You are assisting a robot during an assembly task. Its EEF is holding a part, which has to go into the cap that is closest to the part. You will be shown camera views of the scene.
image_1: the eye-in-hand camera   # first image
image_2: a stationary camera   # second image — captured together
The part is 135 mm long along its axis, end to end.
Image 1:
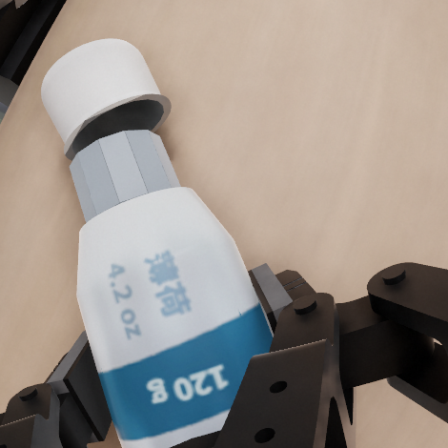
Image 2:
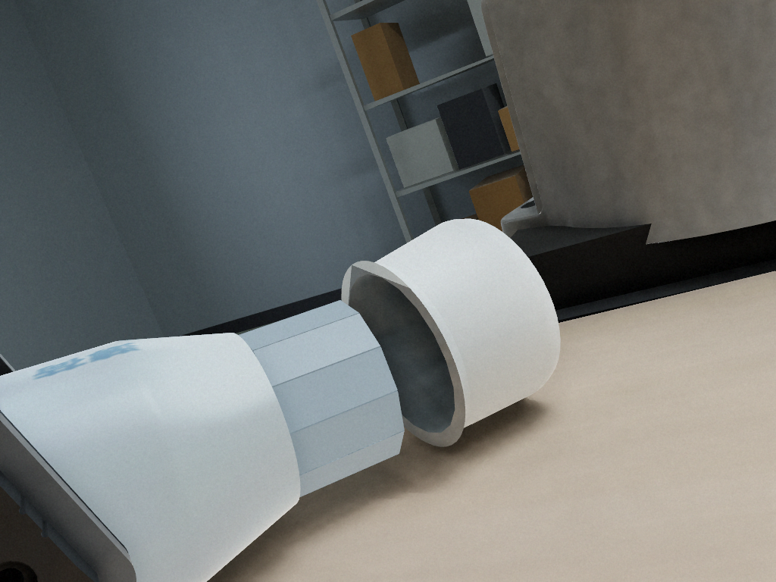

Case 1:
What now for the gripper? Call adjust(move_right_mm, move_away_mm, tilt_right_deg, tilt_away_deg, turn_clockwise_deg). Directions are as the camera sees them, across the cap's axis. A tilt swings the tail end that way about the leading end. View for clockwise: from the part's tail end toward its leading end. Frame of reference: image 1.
adjust(4.8, -3.2, 6, 5, 0)
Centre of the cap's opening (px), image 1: [118, 130]
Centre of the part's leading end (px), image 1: [115, 156]
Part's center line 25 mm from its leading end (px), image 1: [140, 223]
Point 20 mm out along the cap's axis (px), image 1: [144, 182]
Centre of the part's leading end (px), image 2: [363, 378]
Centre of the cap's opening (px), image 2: [398, 354]
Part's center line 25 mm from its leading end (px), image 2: [244, 423]
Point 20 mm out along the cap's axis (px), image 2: [311, 401]
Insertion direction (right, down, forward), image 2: [0.80, -0.40, 0.44]
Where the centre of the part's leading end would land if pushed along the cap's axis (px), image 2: [390, 364]
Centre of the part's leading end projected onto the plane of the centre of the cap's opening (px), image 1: [108, 140]
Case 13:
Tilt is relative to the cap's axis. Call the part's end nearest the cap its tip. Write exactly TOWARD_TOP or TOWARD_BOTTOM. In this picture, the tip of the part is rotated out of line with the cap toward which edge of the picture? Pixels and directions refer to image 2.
TOWARD_BOTTOM
